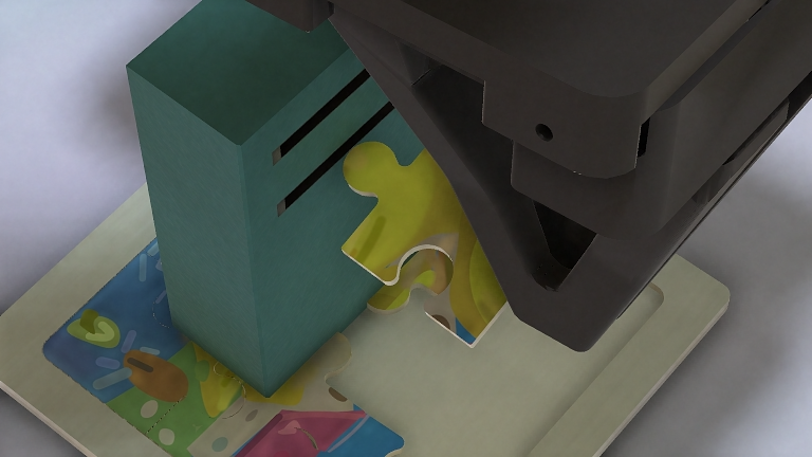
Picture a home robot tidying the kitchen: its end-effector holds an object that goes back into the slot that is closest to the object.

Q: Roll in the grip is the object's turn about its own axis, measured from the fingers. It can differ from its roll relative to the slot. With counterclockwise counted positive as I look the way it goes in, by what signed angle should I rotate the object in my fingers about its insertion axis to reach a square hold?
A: -25.1°

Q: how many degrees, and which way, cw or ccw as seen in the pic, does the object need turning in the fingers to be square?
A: 25.1° cw

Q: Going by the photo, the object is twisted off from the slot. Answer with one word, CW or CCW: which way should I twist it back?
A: CW

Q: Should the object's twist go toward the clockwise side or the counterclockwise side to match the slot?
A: clockwise

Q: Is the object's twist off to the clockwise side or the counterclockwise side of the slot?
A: counterclockwise
